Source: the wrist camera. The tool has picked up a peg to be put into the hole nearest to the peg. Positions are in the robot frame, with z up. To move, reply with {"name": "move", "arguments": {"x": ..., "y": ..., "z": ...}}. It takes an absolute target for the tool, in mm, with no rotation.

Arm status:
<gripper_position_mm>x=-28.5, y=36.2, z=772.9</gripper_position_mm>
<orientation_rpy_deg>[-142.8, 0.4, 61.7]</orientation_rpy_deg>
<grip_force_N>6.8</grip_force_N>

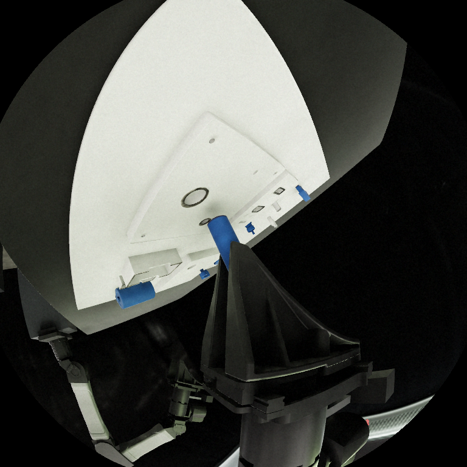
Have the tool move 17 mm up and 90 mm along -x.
{"name": "move", "arguments": {"x": -118.5, "y": 36.2, "z": 789.9}}
